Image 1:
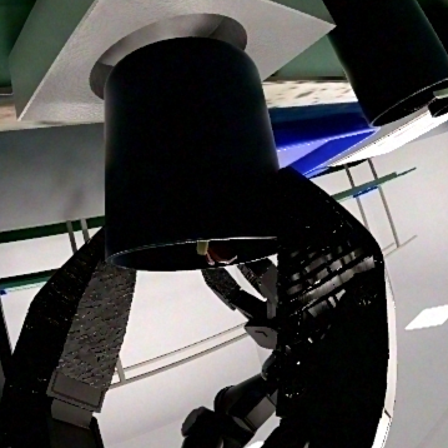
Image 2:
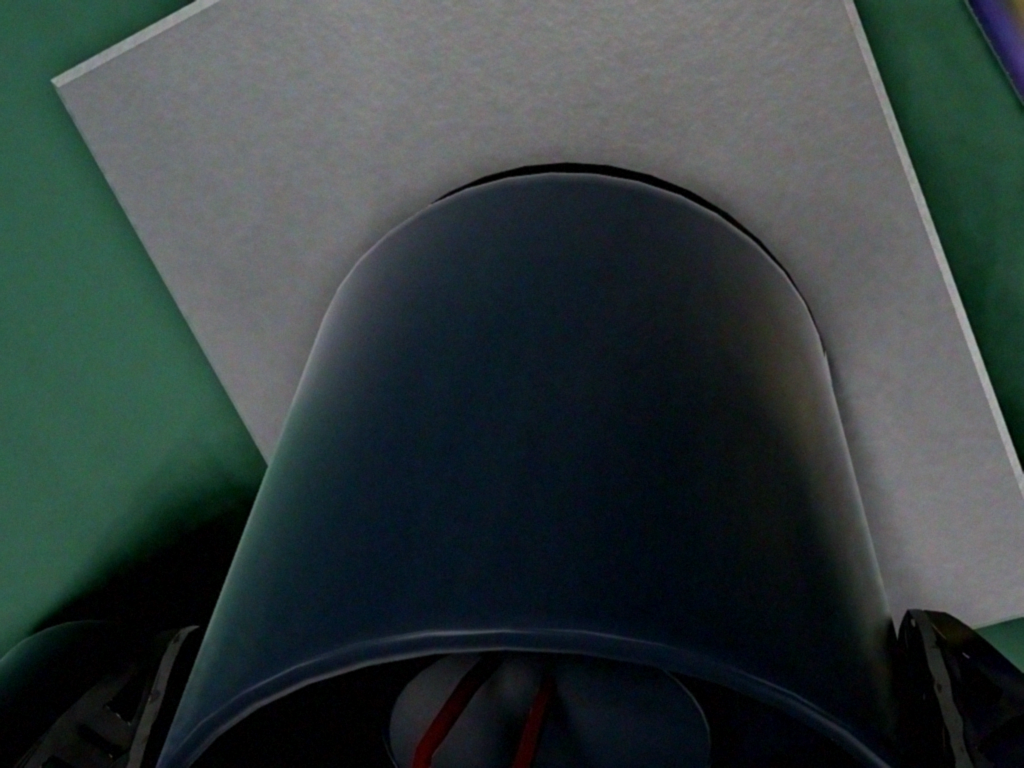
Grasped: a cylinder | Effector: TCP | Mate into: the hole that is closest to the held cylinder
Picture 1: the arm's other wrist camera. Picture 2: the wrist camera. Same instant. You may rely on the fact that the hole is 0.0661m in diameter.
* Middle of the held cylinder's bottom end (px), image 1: [181, 85]
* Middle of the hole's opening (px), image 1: [170, 65]
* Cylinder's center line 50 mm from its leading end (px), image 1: [194, 205]
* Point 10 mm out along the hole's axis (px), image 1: [178, 87]
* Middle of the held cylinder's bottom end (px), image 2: [566, 395]
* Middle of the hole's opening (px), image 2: [574, 411]
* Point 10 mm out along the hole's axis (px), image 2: [562, 443]
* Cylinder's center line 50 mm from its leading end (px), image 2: [548, 717]
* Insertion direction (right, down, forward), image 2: [0.19, -0.38, 0.90]
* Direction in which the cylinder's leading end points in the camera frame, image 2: [0.07, -0.58, 0.81]
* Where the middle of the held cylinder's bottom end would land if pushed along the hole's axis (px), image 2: [574, 373]
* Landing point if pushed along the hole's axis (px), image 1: [176, 69]
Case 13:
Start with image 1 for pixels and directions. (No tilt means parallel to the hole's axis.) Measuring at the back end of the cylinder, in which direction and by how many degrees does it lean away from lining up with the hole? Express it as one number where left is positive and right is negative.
+10°
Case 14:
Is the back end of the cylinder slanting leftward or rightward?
It slants leftward.
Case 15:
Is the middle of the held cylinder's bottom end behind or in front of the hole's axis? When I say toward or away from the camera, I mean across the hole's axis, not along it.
Behind
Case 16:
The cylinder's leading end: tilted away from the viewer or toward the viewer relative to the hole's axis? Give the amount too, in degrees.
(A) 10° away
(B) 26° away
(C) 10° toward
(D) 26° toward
A
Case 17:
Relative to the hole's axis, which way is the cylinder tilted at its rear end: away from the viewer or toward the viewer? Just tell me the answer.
Toward
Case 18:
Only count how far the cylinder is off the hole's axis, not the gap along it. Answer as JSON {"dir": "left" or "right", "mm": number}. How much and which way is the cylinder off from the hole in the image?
{"dir": "right", "mm": 1.8}
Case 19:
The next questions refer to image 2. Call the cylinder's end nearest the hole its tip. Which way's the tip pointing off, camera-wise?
Toward the camera.
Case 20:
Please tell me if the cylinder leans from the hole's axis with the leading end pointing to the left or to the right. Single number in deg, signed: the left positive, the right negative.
10
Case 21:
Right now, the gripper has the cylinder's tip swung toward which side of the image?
Left
